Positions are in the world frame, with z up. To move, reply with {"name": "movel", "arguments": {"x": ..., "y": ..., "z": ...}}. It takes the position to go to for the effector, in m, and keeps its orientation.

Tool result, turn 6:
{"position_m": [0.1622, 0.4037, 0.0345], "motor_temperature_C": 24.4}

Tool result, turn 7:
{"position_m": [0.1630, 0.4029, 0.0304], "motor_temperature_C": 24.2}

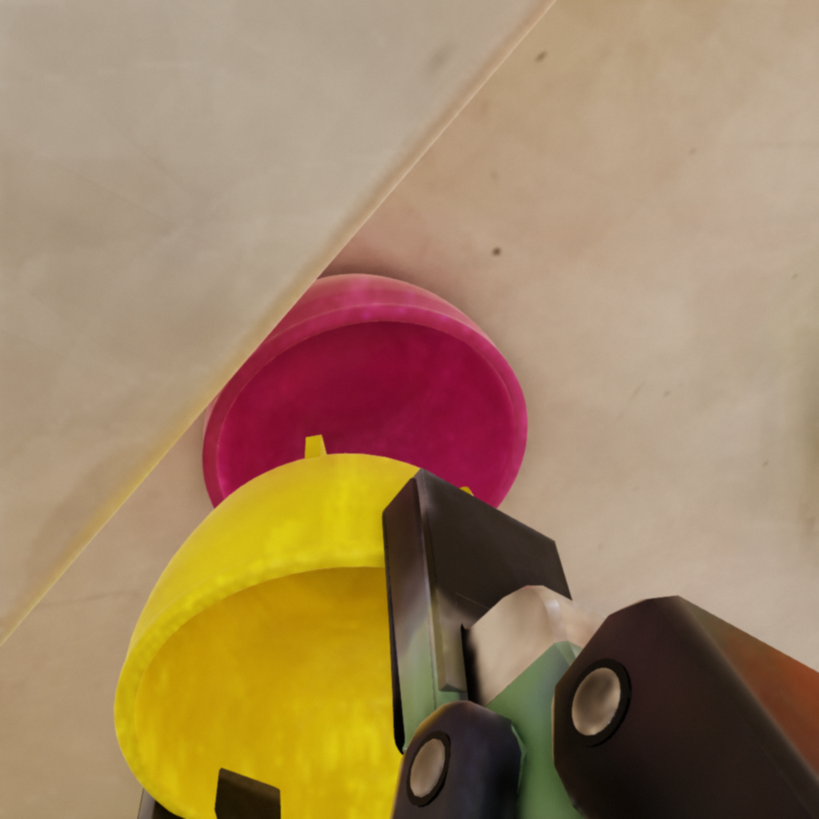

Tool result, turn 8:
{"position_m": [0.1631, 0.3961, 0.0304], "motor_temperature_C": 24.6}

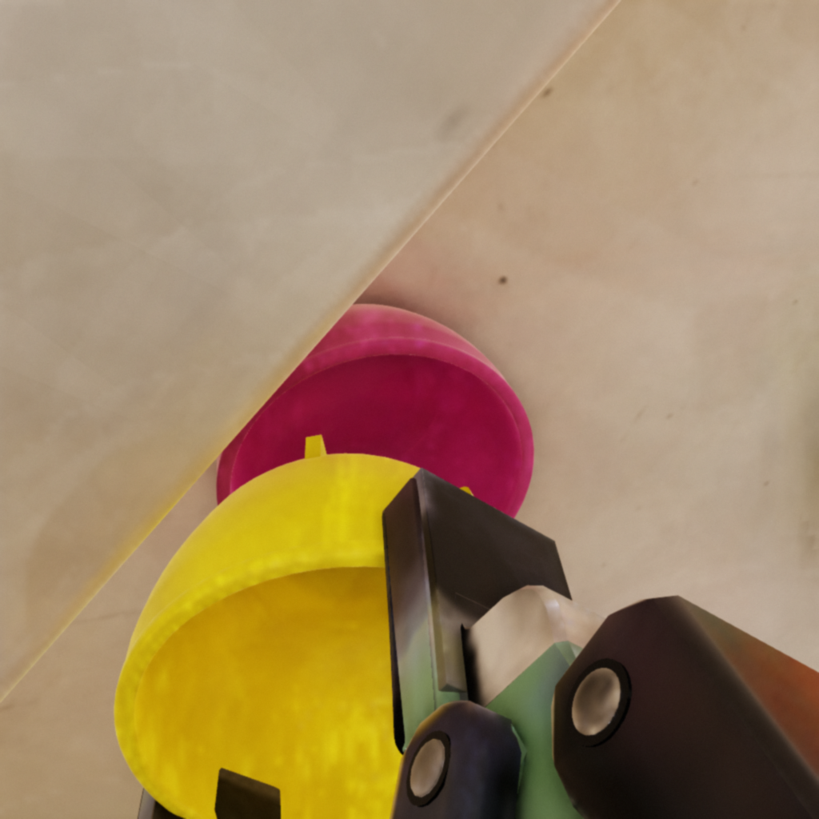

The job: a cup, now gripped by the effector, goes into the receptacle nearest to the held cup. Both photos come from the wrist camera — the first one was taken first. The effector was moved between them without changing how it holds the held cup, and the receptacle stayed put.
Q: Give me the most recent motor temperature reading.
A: 24.6 C
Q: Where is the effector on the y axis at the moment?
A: 0.3961
